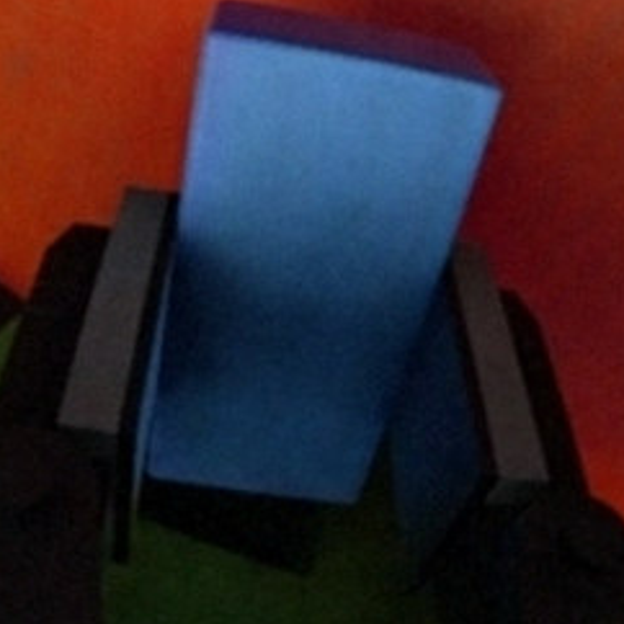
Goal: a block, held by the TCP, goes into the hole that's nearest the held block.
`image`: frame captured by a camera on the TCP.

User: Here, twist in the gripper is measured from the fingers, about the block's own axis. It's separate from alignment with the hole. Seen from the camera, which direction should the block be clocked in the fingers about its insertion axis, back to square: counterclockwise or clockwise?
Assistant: counterclockwise

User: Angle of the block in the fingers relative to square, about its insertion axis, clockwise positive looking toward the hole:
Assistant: +2°

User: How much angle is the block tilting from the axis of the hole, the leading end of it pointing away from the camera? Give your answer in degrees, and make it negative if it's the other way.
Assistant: -13

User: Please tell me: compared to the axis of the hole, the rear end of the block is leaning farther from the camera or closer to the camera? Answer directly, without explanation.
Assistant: Farther

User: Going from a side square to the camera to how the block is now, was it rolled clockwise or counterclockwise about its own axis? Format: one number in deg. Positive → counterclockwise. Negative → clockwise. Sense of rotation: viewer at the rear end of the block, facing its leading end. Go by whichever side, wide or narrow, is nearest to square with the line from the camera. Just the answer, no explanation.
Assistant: +7

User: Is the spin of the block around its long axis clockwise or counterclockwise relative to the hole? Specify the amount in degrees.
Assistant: Counterclockwise, 11 degrees

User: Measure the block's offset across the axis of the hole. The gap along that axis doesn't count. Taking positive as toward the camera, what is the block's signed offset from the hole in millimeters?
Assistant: -2.3 mm

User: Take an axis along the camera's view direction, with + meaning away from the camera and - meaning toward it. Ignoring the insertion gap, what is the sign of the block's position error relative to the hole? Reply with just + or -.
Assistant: +

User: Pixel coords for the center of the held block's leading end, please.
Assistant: (253, 457)

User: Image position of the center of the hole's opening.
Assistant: (225, 495)

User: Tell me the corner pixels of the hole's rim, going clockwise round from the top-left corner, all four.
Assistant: (147, 413), (334, 484), (309, 579), (107, 504)

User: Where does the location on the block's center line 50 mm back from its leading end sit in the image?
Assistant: (329, 130)

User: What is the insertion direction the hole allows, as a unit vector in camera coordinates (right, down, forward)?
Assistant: [-0.27, 0.59, 0.76]

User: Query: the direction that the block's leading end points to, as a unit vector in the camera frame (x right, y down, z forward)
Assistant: [-0.20, 0.78, 0.59]

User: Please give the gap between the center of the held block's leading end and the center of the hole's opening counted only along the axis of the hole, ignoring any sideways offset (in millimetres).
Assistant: 9.5 mm

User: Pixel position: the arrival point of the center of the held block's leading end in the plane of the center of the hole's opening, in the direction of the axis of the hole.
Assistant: (239, 486)

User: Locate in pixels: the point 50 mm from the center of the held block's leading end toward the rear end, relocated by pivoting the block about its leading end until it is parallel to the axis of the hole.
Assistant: (372, 203)
